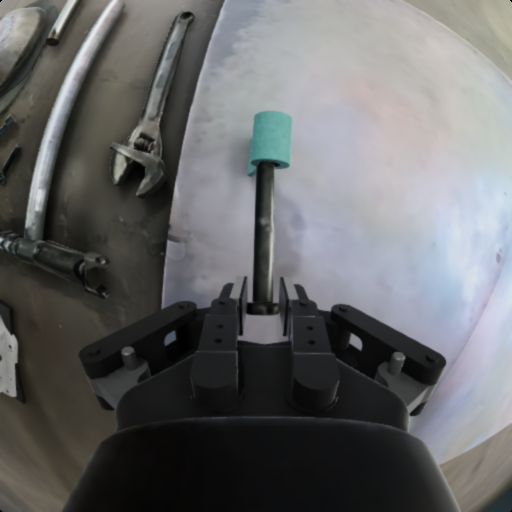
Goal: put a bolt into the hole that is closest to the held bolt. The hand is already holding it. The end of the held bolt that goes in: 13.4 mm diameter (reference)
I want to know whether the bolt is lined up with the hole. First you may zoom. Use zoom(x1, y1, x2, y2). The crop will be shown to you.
zoom(210, 120, 310, 220)
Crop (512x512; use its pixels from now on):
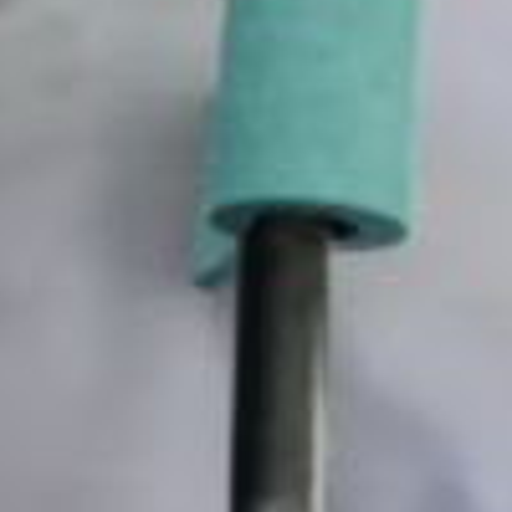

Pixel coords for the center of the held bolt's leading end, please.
x=283, y=231

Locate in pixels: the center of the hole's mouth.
x=307, y=227

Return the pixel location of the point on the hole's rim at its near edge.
x=309, y=214

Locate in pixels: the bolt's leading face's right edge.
x=329, y=233

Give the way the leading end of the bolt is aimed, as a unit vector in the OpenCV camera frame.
[0.02, -0.99, 0.16]

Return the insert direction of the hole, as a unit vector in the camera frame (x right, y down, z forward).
[0.07, -0.99, -0.12]

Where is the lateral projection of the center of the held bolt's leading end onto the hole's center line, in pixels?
x=307, y=239

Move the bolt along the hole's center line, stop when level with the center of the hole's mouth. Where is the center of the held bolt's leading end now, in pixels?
x=284, y=219

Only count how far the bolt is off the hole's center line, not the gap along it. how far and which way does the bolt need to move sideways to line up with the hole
4 mm right

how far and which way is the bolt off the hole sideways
4 mm left

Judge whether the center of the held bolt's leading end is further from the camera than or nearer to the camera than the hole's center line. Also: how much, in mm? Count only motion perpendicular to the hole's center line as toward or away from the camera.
Can't tell exactly from this view: probably between 6 mm nearer and 7 mm further. I'd look again from closer, or from another side.

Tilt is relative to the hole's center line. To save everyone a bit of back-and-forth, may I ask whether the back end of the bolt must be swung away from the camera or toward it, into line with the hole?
Away

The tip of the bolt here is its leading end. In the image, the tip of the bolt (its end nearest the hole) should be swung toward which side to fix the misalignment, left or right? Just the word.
right

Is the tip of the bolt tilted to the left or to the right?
The tip is tilted to the left.
